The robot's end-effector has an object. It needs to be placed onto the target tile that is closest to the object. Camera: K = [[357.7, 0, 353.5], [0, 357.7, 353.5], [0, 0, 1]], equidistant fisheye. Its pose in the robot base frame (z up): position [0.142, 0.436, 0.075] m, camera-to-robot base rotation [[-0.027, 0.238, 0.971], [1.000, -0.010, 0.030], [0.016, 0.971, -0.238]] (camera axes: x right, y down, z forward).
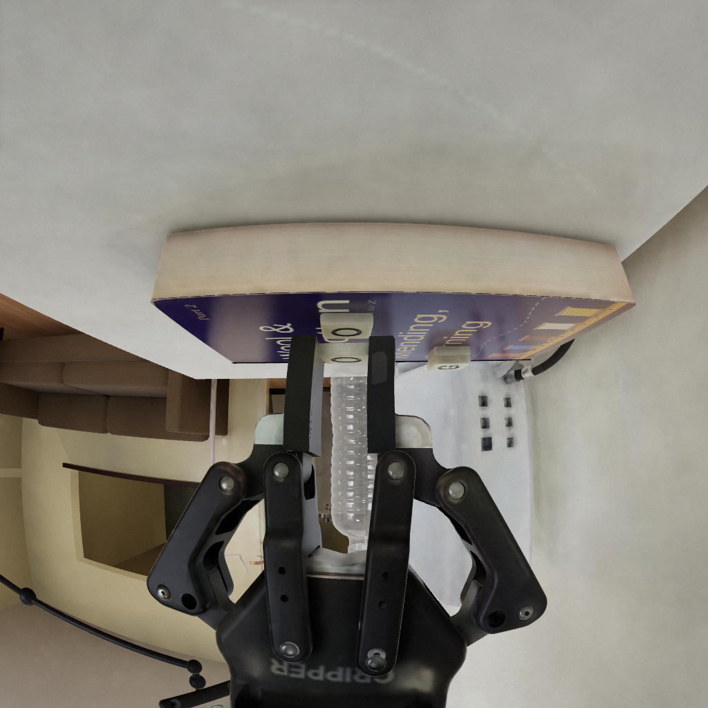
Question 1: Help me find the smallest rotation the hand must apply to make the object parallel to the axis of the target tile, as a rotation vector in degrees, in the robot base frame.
[-1, -3, 0]
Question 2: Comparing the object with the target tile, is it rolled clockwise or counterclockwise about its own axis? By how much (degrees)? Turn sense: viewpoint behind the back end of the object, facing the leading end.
counterclockwise, 8 degrees
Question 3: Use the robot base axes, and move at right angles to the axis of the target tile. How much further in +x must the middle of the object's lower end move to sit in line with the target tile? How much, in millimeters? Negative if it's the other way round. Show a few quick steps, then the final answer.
Move right ≈ 0.1 mm, along [-0.01, 1.00, 0.00]
Move away from the camera ≈ 0.2 mm, along [1.00, 0.01, 0.00]
x: 0.1 × -0.01 + 0.2 × 1.0 = 0.2 mm
Answer: 0.2
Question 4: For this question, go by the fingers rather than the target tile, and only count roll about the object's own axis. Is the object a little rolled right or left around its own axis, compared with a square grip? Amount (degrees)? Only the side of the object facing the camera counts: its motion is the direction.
left, 2 degrees
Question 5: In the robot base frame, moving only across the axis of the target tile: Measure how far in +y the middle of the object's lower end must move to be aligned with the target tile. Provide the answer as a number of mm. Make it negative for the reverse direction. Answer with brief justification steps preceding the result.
Move right ≈ 0.1 mm, along [-0.01, 1.00, 0.00]
Move away from the camera ≈ 0.2 mm, along [1.00, 0.01, 0.00]
y: 0.1 × 1.0 + 0.2 × 0.01 = 0.1 mm
Answer: 0.1
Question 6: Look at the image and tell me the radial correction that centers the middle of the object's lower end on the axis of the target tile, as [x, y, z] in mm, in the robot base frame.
[0.2, 0.1, 0.0]
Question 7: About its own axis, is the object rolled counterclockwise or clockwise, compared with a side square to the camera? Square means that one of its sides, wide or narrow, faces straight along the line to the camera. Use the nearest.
counterclockwise
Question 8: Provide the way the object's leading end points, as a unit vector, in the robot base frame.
[-0.04, 0.03, -1.00]
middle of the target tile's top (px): (346, 332)
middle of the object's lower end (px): (346, 348)
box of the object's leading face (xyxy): [316, 342, 373, 353]
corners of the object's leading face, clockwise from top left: (316, 343), (370, 342), (373, 353), (326, 353)
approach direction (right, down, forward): [-0.02, -0.97, 0.24]
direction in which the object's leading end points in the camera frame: [0.01, -0.98, 0.20]
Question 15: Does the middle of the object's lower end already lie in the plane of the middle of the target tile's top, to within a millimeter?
no
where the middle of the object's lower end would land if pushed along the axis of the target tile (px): (346, 332)
